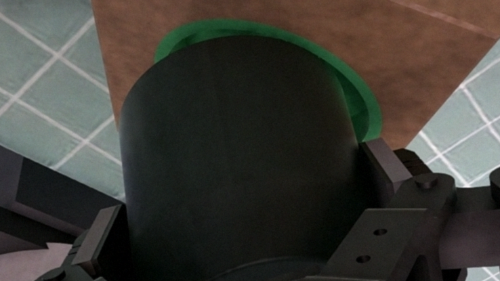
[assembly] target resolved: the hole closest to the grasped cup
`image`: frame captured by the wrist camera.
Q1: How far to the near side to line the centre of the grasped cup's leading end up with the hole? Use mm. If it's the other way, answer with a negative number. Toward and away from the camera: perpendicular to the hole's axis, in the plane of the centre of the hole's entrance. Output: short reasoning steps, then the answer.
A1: Leading end at [235, 130], hole at [265, 103]
Gap along the axis ≈ 20.2 mm
Pushed straight in, it lands at [253, 82]
Its miss has a component of 15.1 px to the near side
Scale that way ≈ 1.48 px/mm
Offset = 15.1 / 1.48 = 10.2 mm
Final answer: -10.2

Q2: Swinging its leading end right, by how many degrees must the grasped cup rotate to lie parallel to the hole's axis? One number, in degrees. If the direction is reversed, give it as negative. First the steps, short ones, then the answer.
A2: Leading end at [235, 130]
50 mm back along its center line: [258, 253]
If it were straight, that would be at [183, 266]
The difference has a component of 64.2 px right
At about 3.4 px/mm, that's 64.2 / 3.4 = 18.9 mm
Its back end leans asin(18.9 / 50) = 22° that way, so its leading end points left
Final answer: 22

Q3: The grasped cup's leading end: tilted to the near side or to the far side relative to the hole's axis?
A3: Far side
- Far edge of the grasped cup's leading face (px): [224, 200]
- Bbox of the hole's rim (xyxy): [166, 29, 369, 158]
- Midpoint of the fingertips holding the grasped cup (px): [249, 201]
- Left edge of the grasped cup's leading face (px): [118, 118]
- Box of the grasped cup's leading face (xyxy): [118, 35, 344, 200]
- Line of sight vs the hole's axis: 59 degrees
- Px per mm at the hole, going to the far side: 1.4
